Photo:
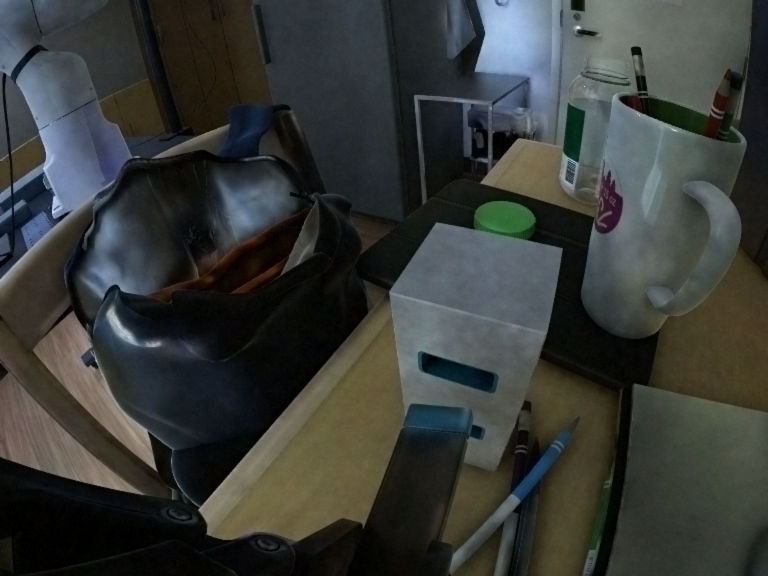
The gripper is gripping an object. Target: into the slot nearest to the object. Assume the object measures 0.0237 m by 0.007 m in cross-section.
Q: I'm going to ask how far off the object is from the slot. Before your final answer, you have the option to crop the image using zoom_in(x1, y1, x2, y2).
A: zoom_in(150, 206, 520, 576)
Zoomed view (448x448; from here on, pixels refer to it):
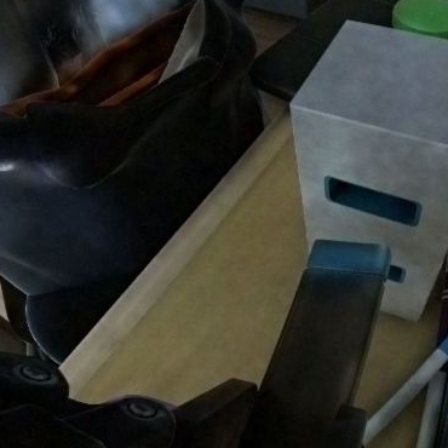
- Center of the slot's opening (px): [371, 202]
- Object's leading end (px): [353, 246]
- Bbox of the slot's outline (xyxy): [328, 176, 418, 225]
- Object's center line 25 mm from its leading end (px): [331, 320]
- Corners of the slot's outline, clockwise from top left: [328, 176], [418, 203], [413, 225], [329, 200]
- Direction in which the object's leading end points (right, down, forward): [0.32, -0.64, 0.70]
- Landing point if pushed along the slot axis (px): [372, 203]
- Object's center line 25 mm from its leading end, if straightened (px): [319, 318]
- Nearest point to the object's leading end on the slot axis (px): [352, 245]
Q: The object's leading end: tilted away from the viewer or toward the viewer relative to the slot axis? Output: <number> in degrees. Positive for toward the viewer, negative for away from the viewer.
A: -3.2
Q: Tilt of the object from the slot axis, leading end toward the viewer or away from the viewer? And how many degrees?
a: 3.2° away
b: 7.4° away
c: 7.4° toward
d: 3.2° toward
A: a
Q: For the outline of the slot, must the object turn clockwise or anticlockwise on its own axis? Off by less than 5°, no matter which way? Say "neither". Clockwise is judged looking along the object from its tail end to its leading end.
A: Clockwise
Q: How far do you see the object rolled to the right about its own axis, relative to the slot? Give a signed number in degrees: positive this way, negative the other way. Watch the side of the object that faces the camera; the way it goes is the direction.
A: -13.2
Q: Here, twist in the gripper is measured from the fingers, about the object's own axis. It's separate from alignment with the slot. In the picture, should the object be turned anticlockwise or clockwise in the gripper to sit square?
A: clockwise
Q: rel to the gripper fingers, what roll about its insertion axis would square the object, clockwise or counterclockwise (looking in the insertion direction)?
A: clockwise
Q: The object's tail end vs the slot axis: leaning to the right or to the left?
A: Right
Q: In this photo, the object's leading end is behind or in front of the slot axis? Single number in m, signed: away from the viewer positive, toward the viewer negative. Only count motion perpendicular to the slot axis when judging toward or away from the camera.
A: 0.0003
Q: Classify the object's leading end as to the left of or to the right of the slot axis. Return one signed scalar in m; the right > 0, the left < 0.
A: 0.0006
